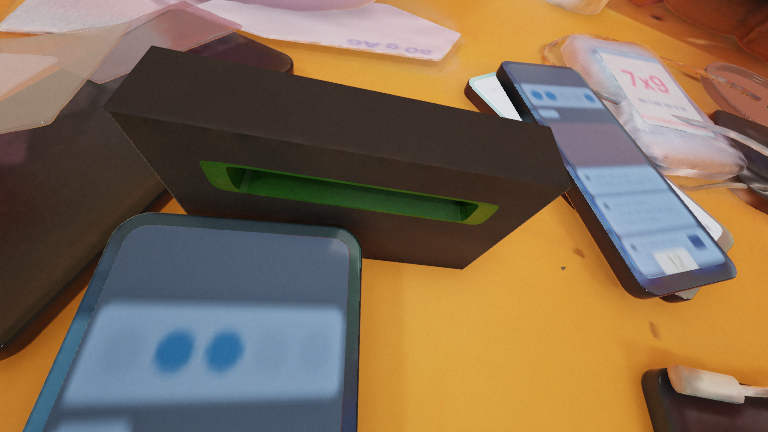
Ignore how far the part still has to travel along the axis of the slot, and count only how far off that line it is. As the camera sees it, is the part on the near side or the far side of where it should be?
the far side
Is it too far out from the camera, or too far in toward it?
Too far out from the camera, 20.9 mm.
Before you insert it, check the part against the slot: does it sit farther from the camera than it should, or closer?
Farther
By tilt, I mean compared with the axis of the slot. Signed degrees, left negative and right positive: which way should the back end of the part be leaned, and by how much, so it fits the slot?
-4°
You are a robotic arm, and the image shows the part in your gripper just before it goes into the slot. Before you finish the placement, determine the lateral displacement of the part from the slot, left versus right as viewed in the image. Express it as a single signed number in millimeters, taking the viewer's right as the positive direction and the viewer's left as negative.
-28.0 mm
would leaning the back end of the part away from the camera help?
no
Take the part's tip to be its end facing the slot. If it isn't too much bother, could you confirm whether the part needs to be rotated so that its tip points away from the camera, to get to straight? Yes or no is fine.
Yes
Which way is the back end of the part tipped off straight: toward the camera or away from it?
The back end is tipped away from the camera.
